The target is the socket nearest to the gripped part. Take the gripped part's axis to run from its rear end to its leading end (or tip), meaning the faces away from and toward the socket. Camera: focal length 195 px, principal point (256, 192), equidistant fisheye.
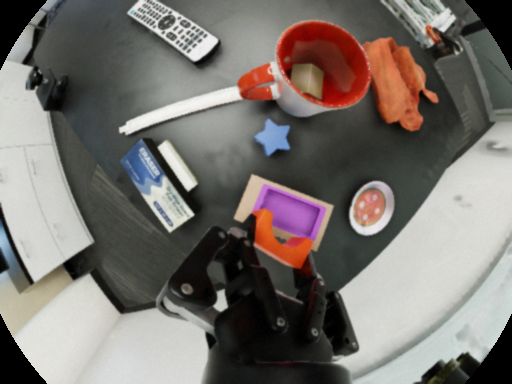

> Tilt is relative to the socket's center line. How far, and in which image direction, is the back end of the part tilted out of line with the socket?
27° to the right
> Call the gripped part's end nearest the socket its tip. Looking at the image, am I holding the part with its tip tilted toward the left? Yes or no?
Yes
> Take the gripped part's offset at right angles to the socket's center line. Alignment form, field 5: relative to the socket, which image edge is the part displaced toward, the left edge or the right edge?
Left edge
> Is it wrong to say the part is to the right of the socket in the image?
Yes
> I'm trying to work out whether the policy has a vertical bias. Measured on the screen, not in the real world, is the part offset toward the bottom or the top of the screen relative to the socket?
Bottom
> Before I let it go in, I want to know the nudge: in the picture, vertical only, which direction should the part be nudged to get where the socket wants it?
Up
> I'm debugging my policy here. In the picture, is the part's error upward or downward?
Downward
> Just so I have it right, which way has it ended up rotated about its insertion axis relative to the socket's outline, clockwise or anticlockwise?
Clockwise
